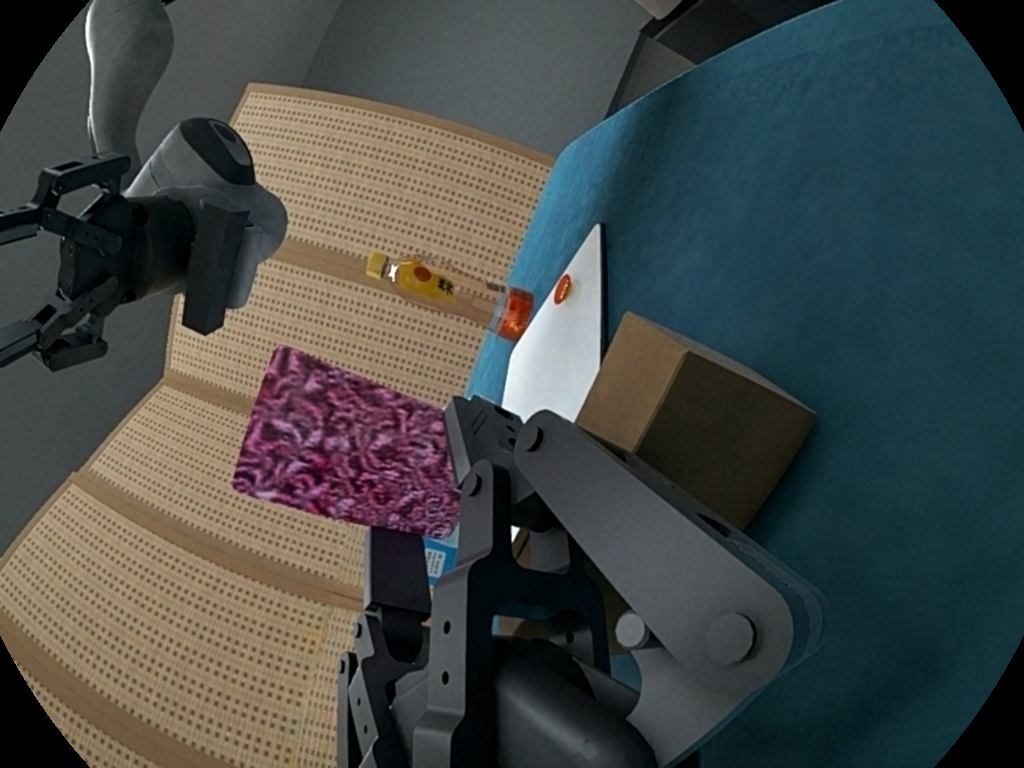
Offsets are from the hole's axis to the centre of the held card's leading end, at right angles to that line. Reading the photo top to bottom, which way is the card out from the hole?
Toward the top
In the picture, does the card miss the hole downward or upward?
It misses upward in the picture.
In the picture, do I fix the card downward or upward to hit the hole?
Fix it downward in the picture.
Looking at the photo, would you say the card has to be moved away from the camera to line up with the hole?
No
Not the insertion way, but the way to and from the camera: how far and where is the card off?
27.9 mm too far from the camera
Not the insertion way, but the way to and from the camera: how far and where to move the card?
27.9 mm closer to the camera
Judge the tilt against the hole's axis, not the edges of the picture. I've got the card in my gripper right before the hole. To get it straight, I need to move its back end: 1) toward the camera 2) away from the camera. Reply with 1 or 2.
2
